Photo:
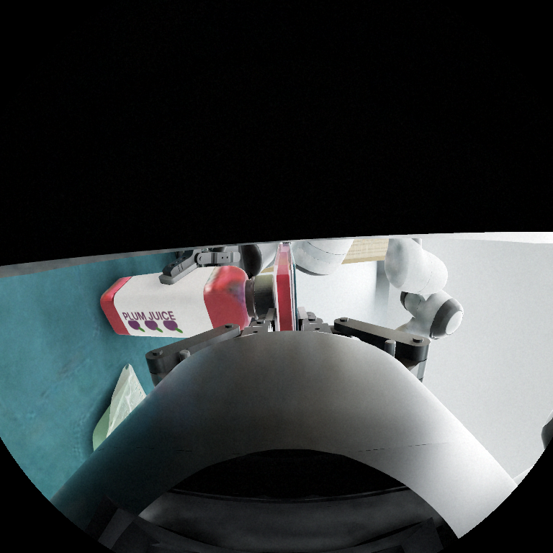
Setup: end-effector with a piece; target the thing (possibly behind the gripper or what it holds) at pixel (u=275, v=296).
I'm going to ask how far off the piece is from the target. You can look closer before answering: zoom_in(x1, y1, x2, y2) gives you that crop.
zoom_in(190, 210, 390, 410)
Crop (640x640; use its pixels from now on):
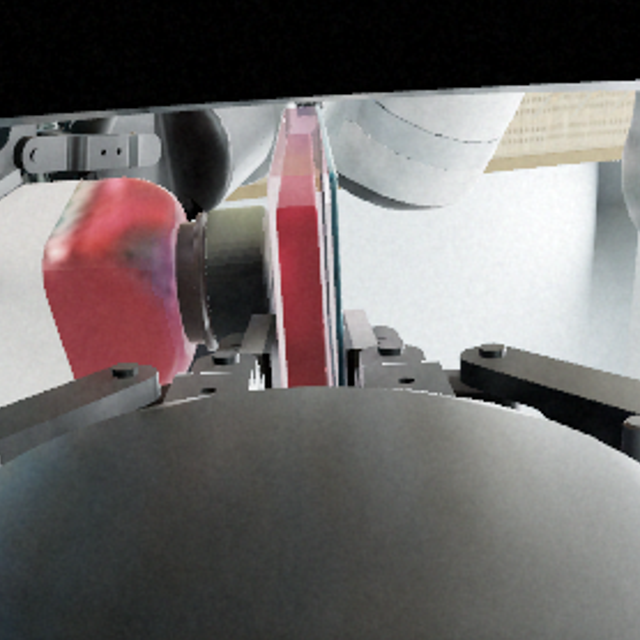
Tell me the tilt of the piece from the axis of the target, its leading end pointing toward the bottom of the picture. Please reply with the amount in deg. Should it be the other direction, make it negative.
-1
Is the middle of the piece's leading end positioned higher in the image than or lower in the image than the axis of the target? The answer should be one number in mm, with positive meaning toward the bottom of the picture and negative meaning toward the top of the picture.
0
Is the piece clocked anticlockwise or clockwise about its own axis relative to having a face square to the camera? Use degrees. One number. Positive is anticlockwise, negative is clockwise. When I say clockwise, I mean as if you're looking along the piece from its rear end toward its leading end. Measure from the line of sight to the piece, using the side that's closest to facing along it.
20
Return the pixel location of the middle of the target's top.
(274, 276)
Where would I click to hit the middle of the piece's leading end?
(287, 276)
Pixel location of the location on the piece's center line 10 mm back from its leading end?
(320, 274)
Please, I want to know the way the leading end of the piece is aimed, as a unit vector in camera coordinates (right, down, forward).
[-1.00, 0.06, 0.05]
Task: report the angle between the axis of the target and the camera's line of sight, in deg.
87
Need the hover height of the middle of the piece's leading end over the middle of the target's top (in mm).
4
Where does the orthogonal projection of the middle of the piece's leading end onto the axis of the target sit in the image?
(287, 275)
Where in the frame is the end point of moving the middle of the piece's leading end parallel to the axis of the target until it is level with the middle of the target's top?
(274, 277)
